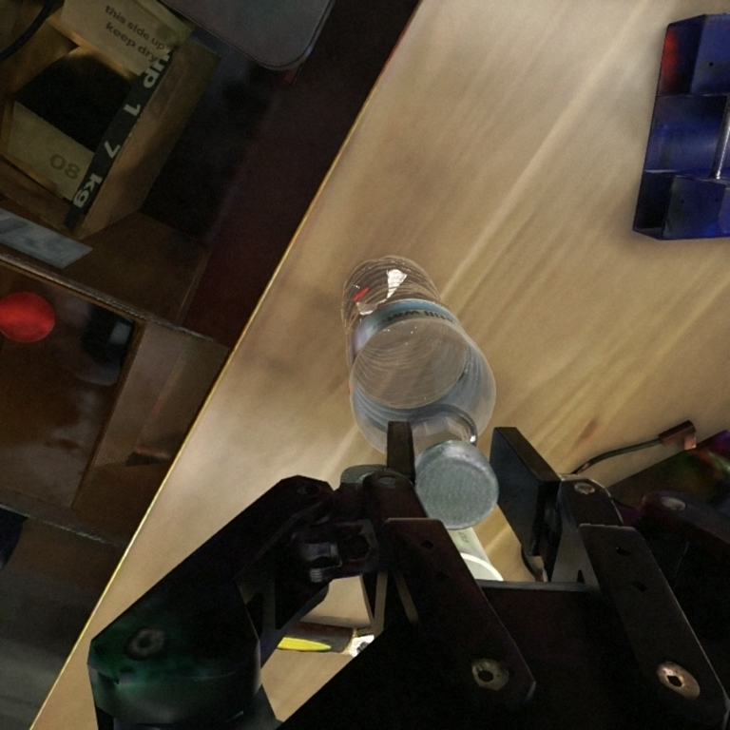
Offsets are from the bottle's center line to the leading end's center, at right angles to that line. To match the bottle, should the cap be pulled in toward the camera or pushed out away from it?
Pushed out
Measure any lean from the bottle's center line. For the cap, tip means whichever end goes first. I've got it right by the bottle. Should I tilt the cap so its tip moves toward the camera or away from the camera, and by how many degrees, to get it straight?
Tip toward the camera, 4°
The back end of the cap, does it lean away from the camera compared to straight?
No
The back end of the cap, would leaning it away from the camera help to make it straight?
Yes
